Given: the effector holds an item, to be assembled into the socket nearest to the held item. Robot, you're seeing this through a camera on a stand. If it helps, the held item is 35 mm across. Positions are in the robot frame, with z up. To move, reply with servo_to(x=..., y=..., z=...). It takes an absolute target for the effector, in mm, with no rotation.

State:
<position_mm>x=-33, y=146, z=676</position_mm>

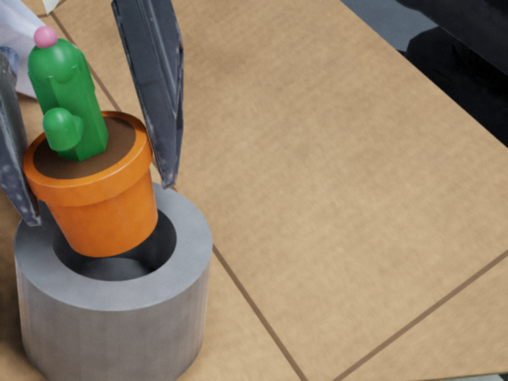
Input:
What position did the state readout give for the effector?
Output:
x=-33, y=146, z=676
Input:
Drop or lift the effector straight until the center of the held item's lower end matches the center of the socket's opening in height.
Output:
servo_to(x=-33, y=146, z=672)
